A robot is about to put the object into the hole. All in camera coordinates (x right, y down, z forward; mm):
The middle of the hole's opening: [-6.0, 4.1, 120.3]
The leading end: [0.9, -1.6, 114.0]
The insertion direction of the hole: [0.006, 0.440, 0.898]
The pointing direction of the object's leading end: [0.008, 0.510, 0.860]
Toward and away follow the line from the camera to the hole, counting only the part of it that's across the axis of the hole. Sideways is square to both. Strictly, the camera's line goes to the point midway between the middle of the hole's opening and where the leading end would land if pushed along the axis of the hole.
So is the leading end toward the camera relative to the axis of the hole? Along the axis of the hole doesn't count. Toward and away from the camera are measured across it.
No

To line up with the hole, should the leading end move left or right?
Left

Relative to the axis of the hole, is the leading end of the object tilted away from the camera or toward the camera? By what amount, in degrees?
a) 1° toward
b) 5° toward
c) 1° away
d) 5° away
b
